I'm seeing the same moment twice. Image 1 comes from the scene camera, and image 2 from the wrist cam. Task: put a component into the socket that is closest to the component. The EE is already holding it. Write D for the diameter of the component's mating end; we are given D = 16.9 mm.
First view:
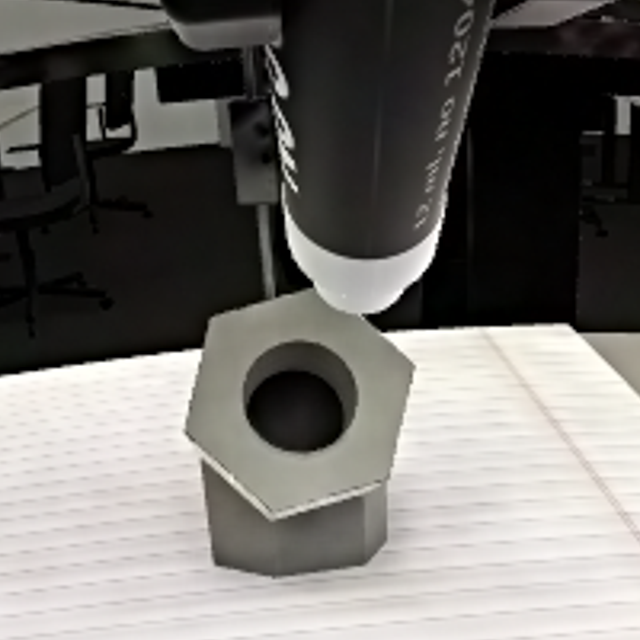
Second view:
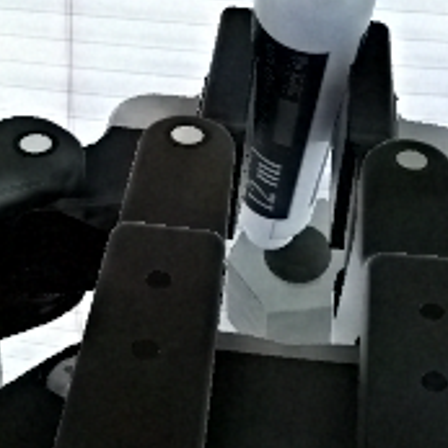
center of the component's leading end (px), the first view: [359, 270]
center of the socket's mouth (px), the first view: [300, 396]
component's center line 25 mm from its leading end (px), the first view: [365, 183]
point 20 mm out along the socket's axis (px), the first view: [305, 374]
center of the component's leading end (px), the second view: [270, 225]
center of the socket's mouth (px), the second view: [297, 253]
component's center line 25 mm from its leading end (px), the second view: [279, 180]
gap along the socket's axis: 34.0 mm
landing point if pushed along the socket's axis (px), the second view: [265, 285]
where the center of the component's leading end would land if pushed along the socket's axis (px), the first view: [339, 327]

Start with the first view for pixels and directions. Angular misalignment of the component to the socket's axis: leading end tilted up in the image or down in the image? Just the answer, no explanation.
down

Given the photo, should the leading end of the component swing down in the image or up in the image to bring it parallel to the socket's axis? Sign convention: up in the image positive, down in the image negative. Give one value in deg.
+6

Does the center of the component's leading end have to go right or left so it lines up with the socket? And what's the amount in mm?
left, 6.3 mm

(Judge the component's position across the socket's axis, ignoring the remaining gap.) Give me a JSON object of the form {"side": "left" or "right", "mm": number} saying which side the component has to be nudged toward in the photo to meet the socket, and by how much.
{"side": "left", "mm": 6.3}

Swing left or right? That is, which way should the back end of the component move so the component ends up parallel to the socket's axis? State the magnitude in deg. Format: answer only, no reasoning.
right, 4 degrees

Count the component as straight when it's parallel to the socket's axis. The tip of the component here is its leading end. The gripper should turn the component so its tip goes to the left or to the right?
So the tip goes to the left.

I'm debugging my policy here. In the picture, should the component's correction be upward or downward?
Downward

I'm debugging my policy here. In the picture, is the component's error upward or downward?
Upward

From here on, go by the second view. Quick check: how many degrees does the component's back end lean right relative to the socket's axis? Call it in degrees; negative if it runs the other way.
+3

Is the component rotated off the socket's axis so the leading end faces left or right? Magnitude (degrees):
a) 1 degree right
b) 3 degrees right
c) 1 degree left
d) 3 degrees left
d
